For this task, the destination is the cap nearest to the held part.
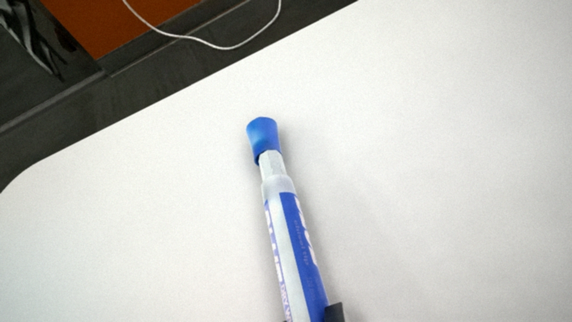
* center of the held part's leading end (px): (270, 158)
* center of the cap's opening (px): (268, 158)
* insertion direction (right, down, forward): [-0.20, -0.77, 0.60]
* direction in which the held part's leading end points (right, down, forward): [-0.20, -0.72, 0.66]
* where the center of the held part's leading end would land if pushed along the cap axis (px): (269, 156)
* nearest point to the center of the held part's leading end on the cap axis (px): (268, 160)
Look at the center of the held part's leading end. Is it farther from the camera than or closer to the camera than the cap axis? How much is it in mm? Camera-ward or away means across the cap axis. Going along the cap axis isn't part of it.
closer, 1.8 mm
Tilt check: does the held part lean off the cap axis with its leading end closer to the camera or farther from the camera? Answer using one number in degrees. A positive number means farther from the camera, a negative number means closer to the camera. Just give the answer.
4
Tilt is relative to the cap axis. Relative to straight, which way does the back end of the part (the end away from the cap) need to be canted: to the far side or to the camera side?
Far side
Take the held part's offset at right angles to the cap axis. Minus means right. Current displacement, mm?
-1.0 mm
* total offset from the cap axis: 2.0 mm
